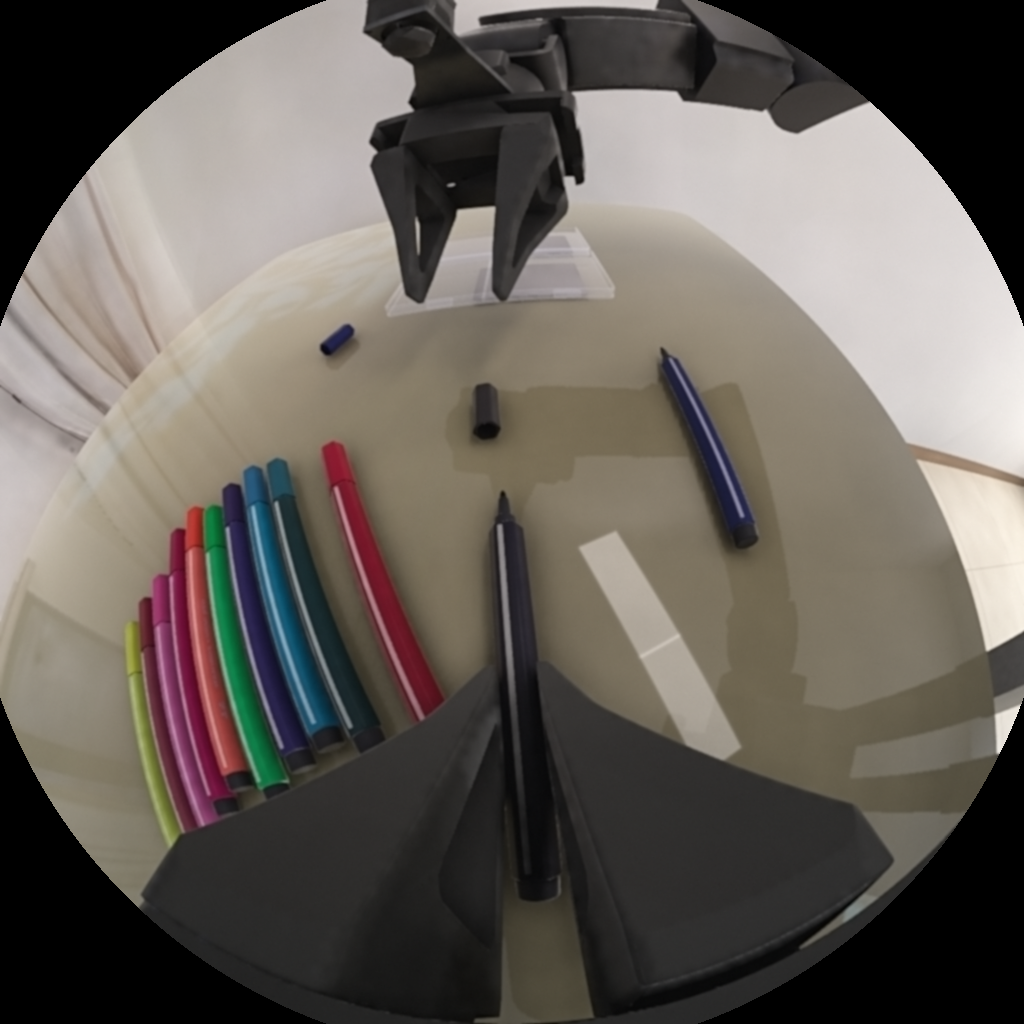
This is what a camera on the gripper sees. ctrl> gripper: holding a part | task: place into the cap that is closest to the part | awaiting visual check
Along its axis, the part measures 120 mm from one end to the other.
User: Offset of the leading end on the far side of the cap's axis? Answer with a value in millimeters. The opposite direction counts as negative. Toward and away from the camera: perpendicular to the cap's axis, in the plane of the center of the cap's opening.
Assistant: -0.5

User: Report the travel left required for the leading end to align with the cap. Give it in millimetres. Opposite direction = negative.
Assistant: 4.2

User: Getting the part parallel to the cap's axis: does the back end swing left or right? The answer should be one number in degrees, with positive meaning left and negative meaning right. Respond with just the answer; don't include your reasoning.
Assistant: -0.3

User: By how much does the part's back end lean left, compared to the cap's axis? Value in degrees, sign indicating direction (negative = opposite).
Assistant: 0.3

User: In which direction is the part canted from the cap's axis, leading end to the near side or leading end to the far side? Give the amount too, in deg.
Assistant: 6.3° to the far side

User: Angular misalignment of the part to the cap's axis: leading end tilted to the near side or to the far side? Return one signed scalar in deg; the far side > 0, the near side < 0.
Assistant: 6.3
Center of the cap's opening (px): [486, 430]
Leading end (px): [502, 490]
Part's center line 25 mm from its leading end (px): [507, 549]
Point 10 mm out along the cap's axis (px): [487, 448]
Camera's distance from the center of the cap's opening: 15.0 cm
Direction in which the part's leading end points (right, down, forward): [-0.08, -0.75, 0.66]
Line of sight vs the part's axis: 45.5°
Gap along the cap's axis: 31.0 mm
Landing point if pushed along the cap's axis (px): [497, 429]
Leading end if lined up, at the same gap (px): [490, 492]
